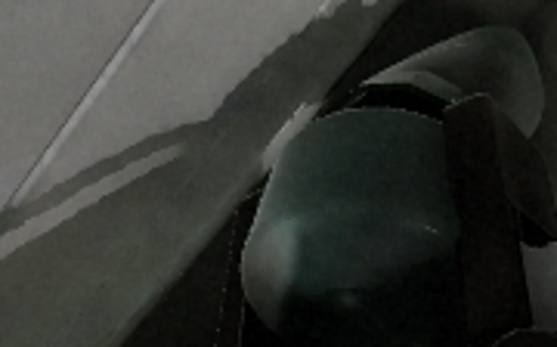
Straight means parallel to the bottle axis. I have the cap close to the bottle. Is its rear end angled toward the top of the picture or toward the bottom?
Bottom

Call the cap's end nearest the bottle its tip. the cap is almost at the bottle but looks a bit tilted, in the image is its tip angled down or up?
its tip is angled up.

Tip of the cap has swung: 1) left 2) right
1

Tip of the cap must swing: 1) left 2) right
2
